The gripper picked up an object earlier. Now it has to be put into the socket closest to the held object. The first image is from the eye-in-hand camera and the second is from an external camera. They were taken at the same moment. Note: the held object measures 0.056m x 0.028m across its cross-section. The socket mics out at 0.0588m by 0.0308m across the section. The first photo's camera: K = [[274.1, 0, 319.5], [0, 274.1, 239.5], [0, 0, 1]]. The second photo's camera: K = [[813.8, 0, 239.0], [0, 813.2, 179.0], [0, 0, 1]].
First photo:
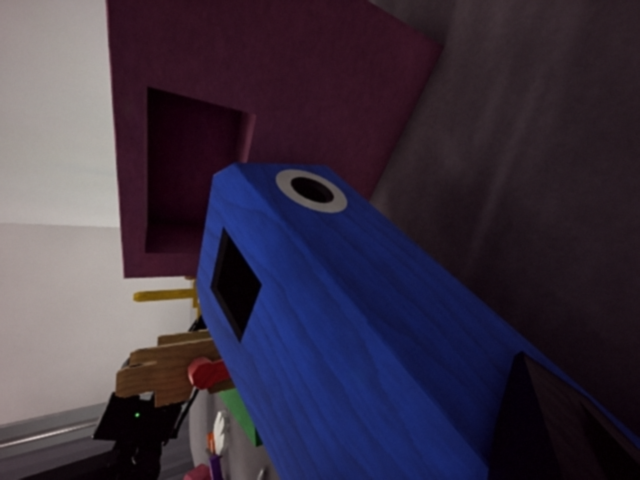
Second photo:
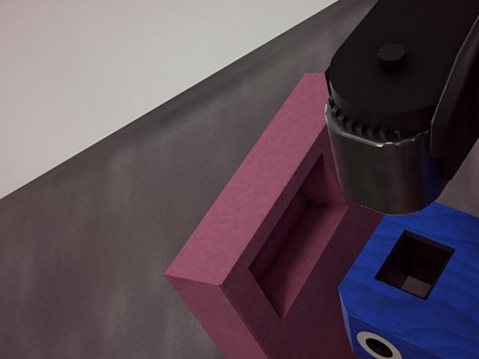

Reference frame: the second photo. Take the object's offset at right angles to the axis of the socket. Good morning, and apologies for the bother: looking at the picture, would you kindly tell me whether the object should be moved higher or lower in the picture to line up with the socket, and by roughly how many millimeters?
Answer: Higher, by 7.8 mm

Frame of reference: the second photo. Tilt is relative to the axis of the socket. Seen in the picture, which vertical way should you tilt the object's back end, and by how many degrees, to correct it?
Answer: Up, 13°

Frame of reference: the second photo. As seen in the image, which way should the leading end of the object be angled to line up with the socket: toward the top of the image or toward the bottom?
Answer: bottom

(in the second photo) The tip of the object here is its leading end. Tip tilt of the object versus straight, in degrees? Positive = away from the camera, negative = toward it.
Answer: -11°

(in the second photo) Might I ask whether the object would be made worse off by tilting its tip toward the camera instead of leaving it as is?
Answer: Yes

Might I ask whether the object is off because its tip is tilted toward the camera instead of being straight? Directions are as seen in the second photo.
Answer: Yes

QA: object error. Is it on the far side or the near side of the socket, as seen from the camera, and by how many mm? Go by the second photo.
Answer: Far side, 10.8 mm

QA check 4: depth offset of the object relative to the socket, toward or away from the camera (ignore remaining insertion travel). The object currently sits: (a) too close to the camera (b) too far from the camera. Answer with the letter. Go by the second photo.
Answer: b
